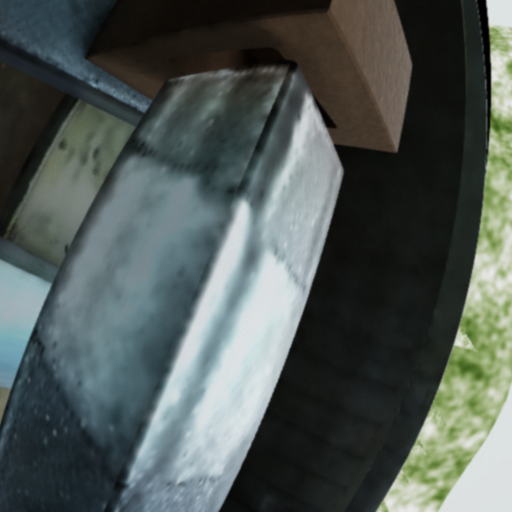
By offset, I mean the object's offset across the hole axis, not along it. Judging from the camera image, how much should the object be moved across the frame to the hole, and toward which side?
5 mm toward the left

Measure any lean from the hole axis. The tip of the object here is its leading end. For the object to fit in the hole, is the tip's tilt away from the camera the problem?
Yes

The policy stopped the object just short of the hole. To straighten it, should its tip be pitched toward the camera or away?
Its tip should be pitched toward the camera.

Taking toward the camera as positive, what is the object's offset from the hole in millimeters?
9 mm

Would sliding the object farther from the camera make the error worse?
No

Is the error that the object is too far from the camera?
No

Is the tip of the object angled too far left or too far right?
Too far right
